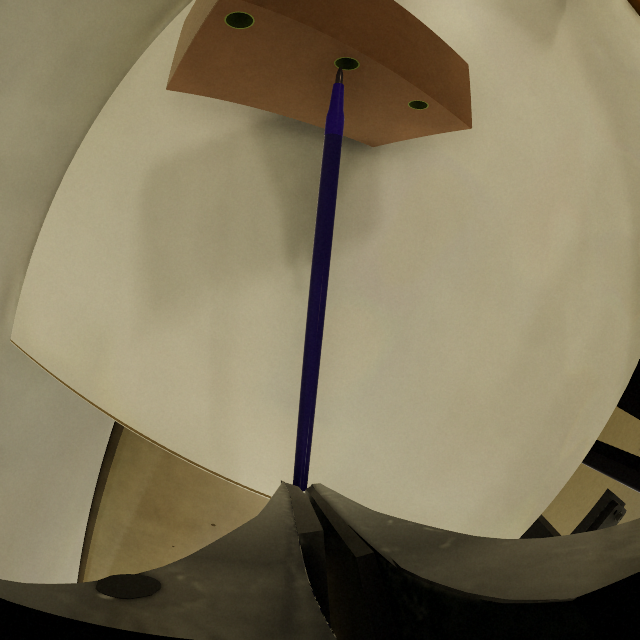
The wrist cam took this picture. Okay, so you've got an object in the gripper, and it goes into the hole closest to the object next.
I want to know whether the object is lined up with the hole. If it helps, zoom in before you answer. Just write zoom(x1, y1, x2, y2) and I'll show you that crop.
zoom(260, 30, 400, 170)
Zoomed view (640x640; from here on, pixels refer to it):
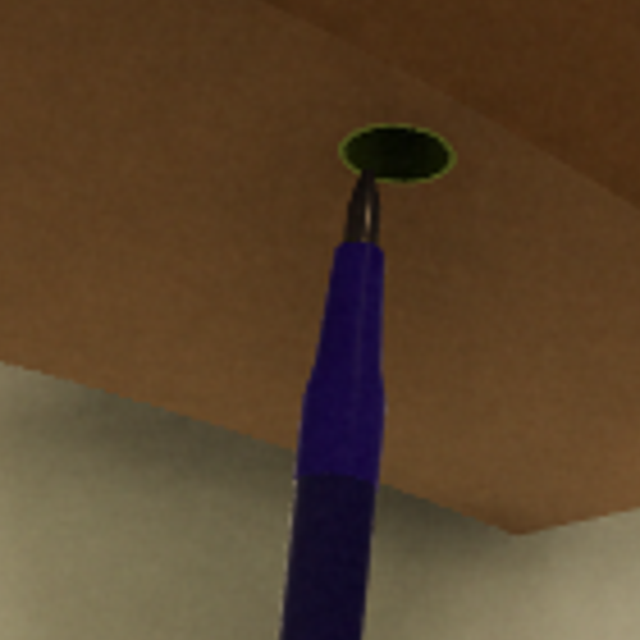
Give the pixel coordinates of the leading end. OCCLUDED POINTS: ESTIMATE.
(368, 171)
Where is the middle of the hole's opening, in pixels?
(397, 154)
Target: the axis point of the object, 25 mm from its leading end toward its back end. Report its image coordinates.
(325, 589)
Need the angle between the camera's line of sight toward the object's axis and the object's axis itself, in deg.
57 deg
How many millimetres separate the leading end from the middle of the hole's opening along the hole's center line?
2.7 mm
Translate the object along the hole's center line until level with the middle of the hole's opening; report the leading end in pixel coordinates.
(370, 133)
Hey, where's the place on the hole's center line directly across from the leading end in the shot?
(394, 192)
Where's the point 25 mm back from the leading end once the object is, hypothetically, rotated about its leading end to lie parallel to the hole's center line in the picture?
(337, 590)
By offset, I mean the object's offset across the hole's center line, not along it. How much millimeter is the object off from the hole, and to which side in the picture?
1.5 mm to the left
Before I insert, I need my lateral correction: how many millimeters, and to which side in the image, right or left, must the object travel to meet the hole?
1.5 mm, right
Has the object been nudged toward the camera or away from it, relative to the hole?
Toward it
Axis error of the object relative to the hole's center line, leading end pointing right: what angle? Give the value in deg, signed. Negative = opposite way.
1
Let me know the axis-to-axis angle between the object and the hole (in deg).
1 deg
